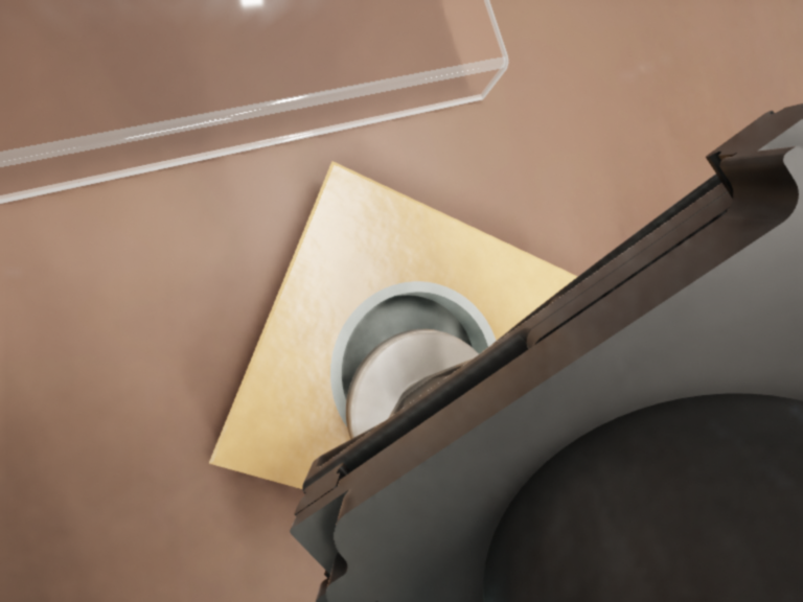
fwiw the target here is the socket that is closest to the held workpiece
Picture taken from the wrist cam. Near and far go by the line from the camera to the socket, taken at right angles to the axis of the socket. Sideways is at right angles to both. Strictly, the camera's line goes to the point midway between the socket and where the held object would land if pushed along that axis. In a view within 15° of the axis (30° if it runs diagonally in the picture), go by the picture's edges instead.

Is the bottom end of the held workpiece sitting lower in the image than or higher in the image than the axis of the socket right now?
Lower

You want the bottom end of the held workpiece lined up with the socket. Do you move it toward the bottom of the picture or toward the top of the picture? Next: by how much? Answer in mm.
Up, 13 mm
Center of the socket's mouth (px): (420, 370)
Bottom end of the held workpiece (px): (422, 406)
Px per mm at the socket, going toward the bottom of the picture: 2.5
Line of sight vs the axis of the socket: 19.5°
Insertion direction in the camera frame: [-0.28, 0.07, 0.96]
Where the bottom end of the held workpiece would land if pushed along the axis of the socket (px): (419, 404)
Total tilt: 1.1°
